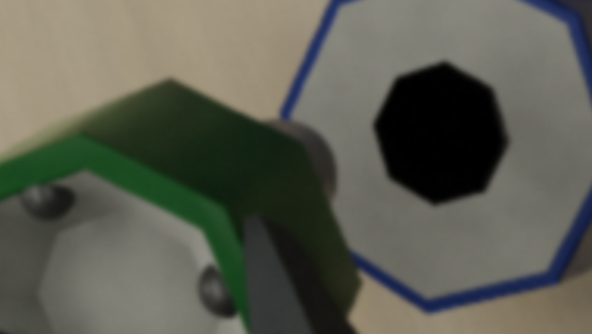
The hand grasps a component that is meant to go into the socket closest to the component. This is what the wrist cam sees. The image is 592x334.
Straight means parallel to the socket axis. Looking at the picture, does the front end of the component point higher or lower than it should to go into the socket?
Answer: higher

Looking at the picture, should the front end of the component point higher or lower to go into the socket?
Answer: lower

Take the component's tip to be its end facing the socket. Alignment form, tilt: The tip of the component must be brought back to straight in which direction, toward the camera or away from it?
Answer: The tip must be brought back 6° toward the camera.

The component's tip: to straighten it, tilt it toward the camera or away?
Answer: Toward, by 6°.

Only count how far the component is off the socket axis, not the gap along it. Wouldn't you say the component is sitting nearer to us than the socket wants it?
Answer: No

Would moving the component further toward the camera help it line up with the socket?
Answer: Yes
